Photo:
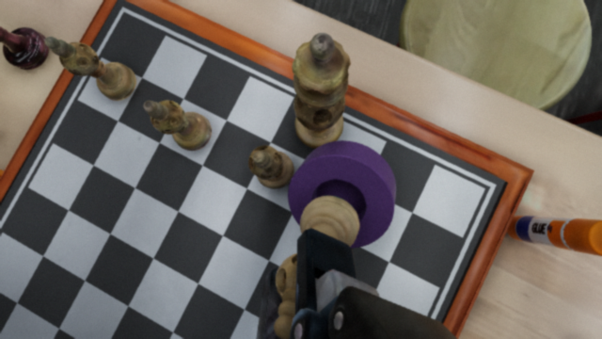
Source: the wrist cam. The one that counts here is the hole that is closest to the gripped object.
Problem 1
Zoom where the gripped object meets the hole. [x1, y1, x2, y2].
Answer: [170, 29, 480, 339]
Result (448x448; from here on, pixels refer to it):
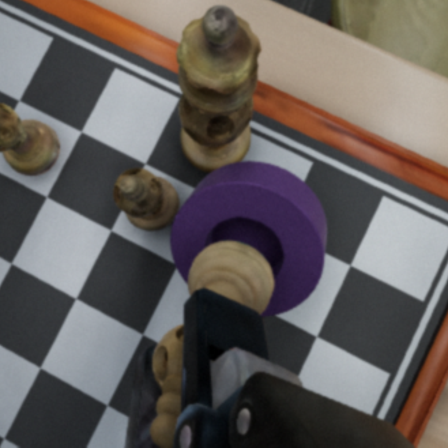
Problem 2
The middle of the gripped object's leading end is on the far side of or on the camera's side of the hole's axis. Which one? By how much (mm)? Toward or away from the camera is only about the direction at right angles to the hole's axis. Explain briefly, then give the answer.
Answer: Leading end at [233, 275], hole at [243, 254]
Gap along the axis ≈ 19.8 mm
Pushed straight in, it lands at [244, 247]
Its miss has a component of 7.1 px towards the camera
Scale that way ≈ 2.21 px/mm
Offset = 7.1 / 2.21 = 3.2 mm
Answer: 3.2 mm to the camera's side
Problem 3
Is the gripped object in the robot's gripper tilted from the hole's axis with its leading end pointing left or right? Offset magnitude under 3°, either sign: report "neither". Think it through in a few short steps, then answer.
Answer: Leading end at [233, 275]
50 mm back along its center line: [187, 383]
If it were straight, that would be at [189, 383]
The difference has a component of 2.7 px left
At about 3.98 px/mm, that's 2.7 / 3.98 = 0.7 mm
Its rear end leans asin(0.7 / 50) = 1° that way, so its leading end points right
Answer: neither
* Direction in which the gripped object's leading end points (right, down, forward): [0.31, -0.42, 0.85]
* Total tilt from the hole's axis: 1°
